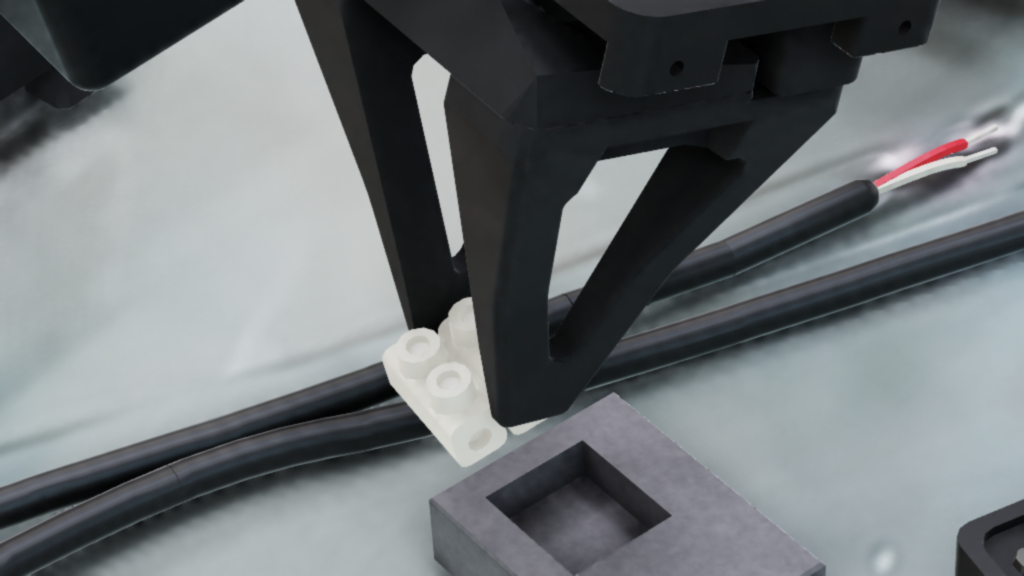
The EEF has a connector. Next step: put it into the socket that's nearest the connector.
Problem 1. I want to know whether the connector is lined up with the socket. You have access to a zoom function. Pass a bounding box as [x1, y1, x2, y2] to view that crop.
[210, 6, 780, 576]
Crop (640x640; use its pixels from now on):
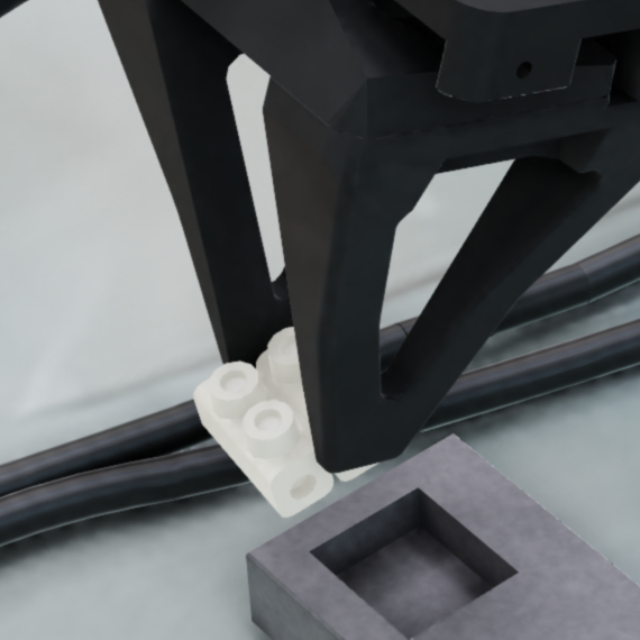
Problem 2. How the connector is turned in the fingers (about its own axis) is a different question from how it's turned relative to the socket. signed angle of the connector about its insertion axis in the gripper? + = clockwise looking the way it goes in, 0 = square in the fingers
+3.7°
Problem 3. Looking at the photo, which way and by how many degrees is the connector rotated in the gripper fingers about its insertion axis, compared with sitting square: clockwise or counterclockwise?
clockwise, 3.7°
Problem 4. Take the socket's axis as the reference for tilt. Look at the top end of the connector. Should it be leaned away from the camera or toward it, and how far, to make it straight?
Away from the camera, 5.7 degrees
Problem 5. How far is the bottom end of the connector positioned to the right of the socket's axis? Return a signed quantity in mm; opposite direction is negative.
-17
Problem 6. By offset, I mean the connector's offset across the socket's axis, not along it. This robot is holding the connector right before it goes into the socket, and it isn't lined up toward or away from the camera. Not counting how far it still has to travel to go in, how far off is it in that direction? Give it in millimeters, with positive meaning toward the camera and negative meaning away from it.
-9 mm
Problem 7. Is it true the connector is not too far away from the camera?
No
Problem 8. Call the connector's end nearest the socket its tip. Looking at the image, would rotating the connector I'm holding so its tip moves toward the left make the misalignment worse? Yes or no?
No
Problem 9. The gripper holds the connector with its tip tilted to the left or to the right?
The tip is tilted to the right.
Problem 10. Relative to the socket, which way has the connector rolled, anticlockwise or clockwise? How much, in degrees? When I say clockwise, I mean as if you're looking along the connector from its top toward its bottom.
6.8° clockwise
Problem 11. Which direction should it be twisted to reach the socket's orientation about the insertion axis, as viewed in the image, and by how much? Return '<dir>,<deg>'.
counterclockwise,6.8
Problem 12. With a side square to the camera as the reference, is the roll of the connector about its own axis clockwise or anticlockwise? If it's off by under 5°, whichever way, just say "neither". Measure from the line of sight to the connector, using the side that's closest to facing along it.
anticlockwise
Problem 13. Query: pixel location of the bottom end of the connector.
(299, 443)
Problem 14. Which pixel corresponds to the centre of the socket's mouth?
(413, 561)
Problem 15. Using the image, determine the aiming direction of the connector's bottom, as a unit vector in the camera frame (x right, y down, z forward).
[0.19, 0.66, 0.72]
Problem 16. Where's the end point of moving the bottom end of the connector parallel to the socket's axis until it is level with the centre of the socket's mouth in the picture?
(305, 528)
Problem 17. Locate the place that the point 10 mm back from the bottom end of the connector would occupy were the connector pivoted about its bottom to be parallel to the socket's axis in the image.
(295, 395)
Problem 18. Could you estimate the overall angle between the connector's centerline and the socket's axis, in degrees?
10.2
